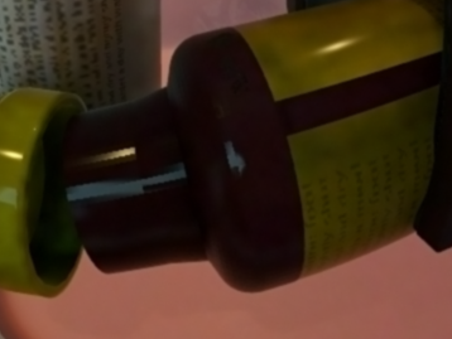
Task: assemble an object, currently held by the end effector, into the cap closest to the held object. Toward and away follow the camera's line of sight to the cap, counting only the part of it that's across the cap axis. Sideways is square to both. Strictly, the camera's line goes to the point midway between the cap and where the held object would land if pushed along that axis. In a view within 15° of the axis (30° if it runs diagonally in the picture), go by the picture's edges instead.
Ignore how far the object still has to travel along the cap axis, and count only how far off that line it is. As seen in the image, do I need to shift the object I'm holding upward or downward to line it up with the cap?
downward
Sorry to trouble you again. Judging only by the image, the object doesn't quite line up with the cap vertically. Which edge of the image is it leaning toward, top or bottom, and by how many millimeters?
Top, 1 mm
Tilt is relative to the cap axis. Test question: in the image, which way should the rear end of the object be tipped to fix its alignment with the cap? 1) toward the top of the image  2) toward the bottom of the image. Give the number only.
2
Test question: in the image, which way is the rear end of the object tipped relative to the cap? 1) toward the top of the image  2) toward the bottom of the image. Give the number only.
1
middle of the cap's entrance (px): (67, 196)
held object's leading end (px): (95, 193)
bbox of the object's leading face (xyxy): [63, 114, 120, 274]
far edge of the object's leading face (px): (115, 195)
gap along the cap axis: 5 mm
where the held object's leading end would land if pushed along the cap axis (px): (69, 190)
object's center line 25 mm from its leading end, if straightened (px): (229, 202)
